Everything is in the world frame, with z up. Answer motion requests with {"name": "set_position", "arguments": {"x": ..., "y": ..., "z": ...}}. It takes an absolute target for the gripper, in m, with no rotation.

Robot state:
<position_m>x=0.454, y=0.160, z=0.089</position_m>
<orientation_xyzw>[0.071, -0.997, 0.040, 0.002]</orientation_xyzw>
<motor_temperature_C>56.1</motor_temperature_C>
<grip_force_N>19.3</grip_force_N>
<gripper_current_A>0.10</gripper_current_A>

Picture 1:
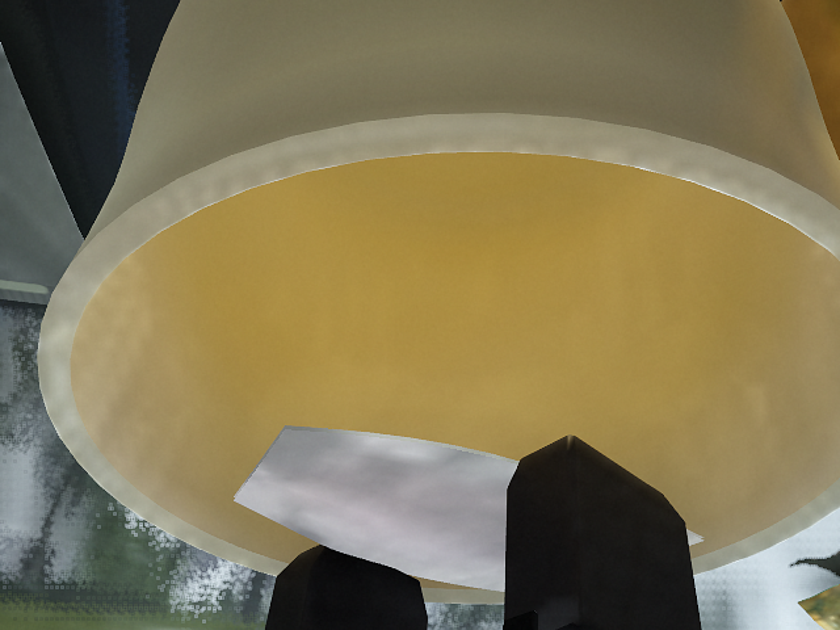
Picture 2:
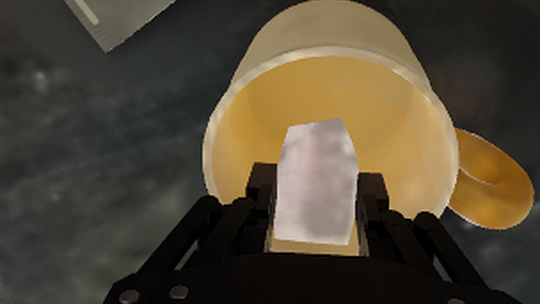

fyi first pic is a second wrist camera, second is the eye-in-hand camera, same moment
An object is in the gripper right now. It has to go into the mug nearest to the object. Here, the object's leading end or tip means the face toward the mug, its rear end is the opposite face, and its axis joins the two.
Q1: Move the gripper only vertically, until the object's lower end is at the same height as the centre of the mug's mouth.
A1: {"name": "set_position", "arguments": {"x": 0.454, "y": 0.160, "z": 0.085}}

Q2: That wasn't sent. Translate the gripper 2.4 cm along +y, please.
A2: {"name": "set_position", "arguments": {"x": 0.454, "y": 0.184, "z": 0.089}}

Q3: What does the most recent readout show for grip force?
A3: 19.3 N
